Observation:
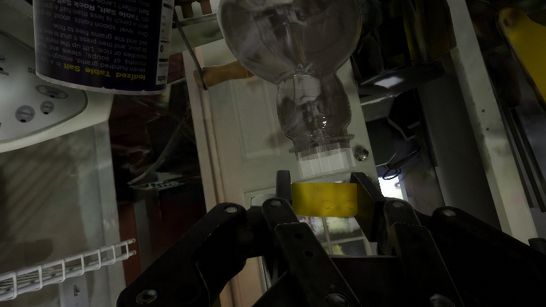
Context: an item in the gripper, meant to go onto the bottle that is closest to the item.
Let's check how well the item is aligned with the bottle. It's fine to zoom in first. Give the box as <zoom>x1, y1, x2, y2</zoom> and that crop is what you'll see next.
<zoom>280, 120, 390, 230</zoom>
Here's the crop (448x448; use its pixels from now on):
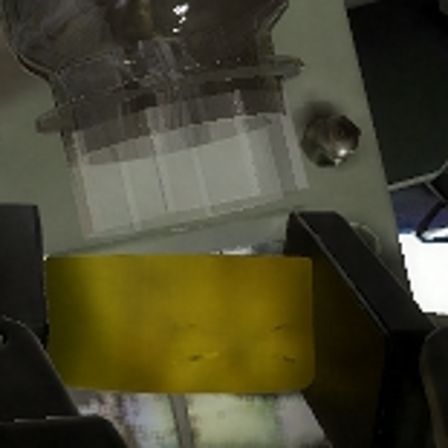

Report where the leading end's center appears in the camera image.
[175, 258]

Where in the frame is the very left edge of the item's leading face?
[44, 258]

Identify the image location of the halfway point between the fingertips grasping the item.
[157, 263]

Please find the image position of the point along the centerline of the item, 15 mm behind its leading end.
[177, 375]

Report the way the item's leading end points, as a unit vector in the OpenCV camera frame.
[0.01, -0.99, 0.13]

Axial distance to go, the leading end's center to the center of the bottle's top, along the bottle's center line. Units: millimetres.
4.8 mm

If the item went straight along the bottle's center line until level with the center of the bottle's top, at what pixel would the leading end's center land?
[167, 222]

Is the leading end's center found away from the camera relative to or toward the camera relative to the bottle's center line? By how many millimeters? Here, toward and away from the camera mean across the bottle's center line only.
Unclear from this view: somewhere between 19.0 mm toward and 9.0 mm away. A closer look or another angle would help.

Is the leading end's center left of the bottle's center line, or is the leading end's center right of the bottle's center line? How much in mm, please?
left, 3.3 mm

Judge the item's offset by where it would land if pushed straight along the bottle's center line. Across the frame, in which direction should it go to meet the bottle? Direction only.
right

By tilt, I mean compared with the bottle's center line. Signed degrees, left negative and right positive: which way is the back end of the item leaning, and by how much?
-11°

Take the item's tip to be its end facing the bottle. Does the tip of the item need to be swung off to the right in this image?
No.
